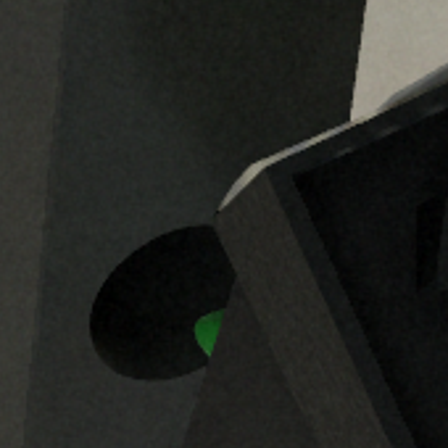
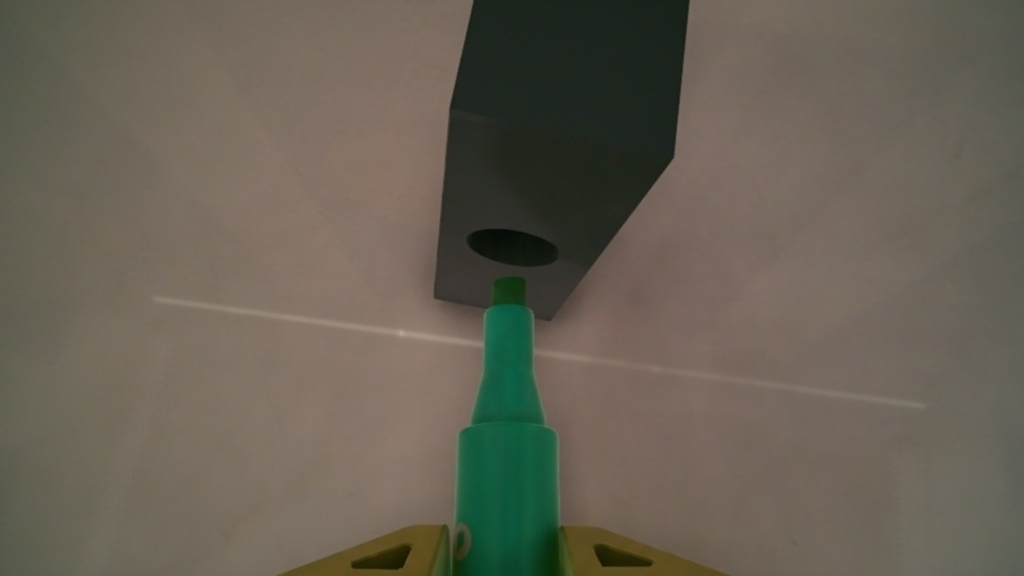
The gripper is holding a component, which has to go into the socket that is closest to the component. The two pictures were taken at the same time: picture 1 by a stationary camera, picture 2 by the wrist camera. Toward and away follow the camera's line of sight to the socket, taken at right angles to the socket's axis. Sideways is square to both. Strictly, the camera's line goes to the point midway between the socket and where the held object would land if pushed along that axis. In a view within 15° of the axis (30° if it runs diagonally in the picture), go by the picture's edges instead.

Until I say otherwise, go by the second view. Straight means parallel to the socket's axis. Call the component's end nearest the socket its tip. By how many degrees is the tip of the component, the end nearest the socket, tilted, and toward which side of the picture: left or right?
8.5° to the left
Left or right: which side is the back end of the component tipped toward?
Right
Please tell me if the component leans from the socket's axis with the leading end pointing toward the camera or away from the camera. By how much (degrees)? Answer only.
away, 7.3°
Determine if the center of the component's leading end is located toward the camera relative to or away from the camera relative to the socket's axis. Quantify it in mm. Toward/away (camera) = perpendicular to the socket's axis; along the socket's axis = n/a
toward, 3.3 mm
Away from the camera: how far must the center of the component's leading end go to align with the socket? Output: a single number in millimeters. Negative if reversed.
+3.3
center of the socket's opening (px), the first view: [178, 303]
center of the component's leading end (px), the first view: [213, 316]
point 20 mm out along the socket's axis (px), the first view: [276, 445]
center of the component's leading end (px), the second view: [509, 276]
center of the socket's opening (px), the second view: [513, 248]
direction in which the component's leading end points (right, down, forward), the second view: [0.01, -0.90, 0.43]
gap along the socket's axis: 6.4 mm
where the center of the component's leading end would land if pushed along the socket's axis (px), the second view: [515, 241]
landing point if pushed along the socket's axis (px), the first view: [182, 272]
